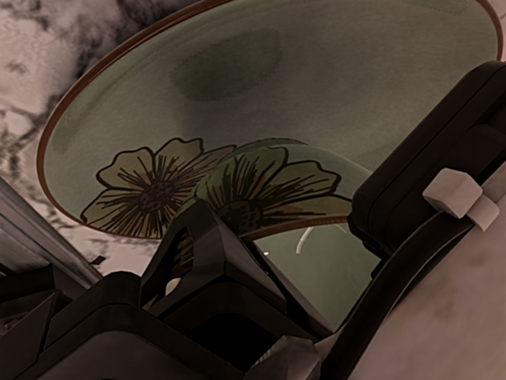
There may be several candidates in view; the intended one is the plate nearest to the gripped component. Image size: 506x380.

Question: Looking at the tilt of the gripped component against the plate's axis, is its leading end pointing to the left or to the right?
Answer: right
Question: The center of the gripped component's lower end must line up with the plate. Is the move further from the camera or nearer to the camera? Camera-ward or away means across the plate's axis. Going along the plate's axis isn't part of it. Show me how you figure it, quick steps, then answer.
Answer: Leading end at (264, 173), plate at (277, 147)
Gap along the axis ≈ 5.6 mm
Pushed straight in, it lands at (261, 162)
Its miss has a component of 9.1 px further from the camera
Scale that way ≈ 0.96 px/mm
Offset = 9.1 / 0.96 = 9.5 mm
Final answer: nearer
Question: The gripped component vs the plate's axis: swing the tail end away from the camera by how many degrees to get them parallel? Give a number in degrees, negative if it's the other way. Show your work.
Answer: If it were straight, the gripped component would be seen about 66° from end-on
It's seen about 54° from end-on
Its tail end leans 66 - 54 = 12° nearer to the camera, so its leading end points further from the camera
Final answer: 12
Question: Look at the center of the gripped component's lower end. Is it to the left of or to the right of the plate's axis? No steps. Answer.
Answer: left
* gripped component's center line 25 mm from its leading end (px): (276, 219)
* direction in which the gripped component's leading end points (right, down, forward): [-0.18, -0.80, 0.57]
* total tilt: 12°
